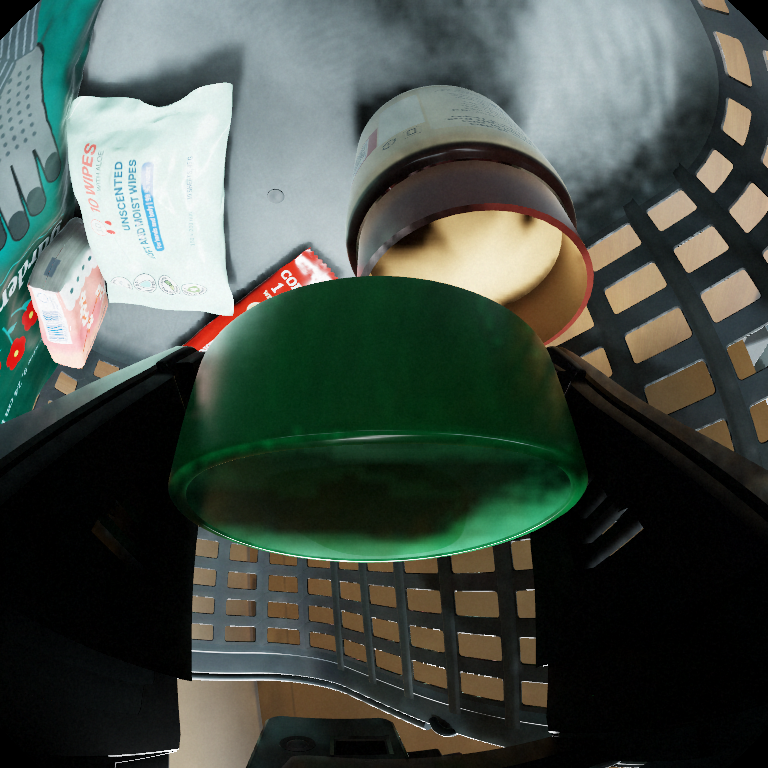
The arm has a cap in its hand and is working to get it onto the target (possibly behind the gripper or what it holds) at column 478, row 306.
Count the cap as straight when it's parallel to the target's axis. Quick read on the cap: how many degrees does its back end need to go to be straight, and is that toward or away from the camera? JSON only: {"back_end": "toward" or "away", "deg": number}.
{"back_end": "away", "deg": 9}
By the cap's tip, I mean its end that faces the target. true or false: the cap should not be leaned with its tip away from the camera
true
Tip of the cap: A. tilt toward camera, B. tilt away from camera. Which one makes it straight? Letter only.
A
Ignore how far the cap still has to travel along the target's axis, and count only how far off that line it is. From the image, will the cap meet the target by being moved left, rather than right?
No
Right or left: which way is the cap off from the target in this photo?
It's off to the left.
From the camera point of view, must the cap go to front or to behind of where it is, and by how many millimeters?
To behind, 5.4 mm
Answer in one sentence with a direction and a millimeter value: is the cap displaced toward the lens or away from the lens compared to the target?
It is displaced 5.4 mm toward the lens.
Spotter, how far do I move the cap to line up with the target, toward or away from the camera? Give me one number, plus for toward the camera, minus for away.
-5.4 mm
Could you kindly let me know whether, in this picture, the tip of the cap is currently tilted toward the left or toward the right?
The tip is tilted toward the left.
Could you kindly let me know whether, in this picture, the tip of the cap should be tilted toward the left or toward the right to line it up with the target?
The tip should be tilted toward the right.
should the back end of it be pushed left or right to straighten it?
left
